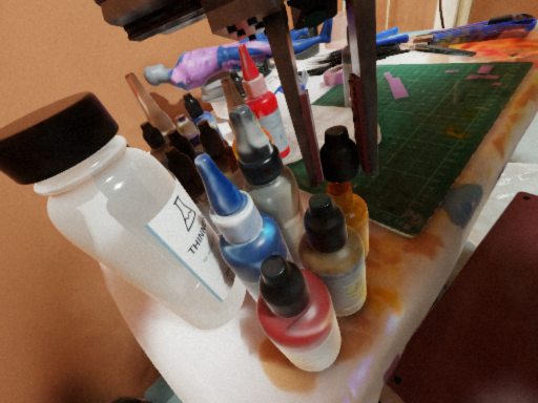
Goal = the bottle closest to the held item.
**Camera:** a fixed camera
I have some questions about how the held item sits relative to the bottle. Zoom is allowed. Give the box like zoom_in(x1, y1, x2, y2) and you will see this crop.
zoom_in(290, 100, 400, 210)
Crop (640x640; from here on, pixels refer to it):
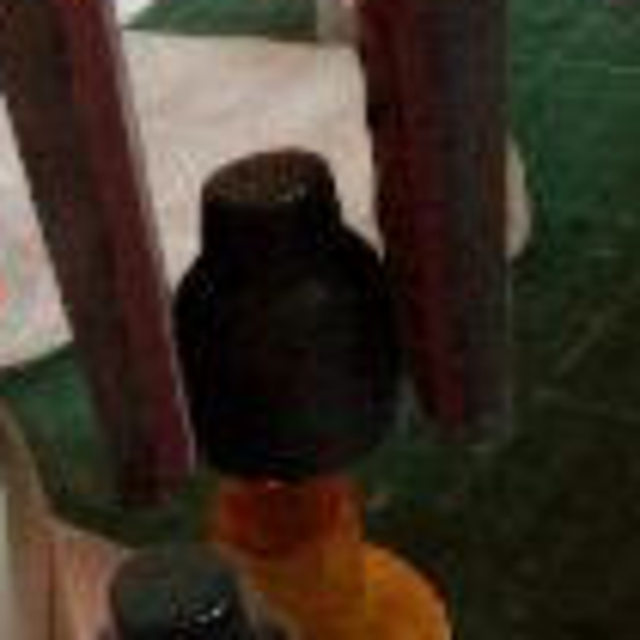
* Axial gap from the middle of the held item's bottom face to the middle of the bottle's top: 11.4 mm
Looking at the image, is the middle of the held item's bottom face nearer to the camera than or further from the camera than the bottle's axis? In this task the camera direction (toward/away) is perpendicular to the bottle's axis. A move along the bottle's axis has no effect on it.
Nearer
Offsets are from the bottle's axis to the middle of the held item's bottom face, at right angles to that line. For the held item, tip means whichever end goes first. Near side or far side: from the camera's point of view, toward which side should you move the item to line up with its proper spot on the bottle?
Far side
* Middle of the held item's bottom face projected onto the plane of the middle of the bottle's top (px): [304, 513]
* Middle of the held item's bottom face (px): [294, 423]
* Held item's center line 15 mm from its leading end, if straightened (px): [279, 287]
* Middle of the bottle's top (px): [282, 507]
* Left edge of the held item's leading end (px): [188, 440]
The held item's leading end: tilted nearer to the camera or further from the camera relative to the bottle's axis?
Nearer
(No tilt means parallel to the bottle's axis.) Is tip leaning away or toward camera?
toward
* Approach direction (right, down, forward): [0.28, 0.69, 0.66]
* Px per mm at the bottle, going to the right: 10.5
